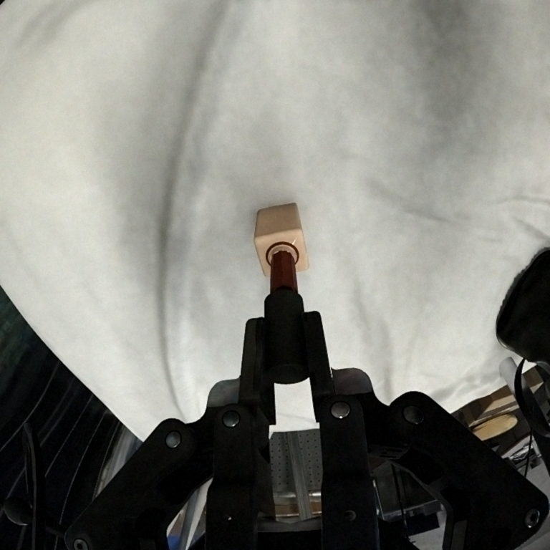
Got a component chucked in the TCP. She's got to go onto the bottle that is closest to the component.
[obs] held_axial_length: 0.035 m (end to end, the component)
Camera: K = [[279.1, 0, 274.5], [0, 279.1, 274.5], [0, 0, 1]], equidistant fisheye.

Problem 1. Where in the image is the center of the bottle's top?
(284, 293)
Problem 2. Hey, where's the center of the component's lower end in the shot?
(283, 302)
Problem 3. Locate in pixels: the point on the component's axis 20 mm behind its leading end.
(286, 341)
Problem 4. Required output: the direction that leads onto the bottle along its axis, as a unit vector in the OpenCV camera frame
[0.00, -0.58, 0.82]
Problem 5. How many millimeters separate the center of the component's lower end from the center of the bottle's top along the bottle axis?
6.4 mm
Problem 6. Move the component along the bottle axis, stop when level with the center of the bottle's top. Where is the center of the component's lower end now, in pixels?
(283, 293)
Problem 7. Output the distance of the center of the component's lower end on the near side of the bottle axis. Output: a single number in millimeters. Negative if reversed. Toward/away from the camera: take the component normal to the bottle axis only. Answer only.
0.6
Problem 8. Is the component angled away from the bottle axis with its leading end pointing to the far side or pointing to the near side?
near side
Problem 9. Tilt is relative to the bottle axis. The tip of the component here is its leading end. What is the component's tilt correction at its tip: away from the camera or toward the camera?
The tip needs 9° away from the camera.
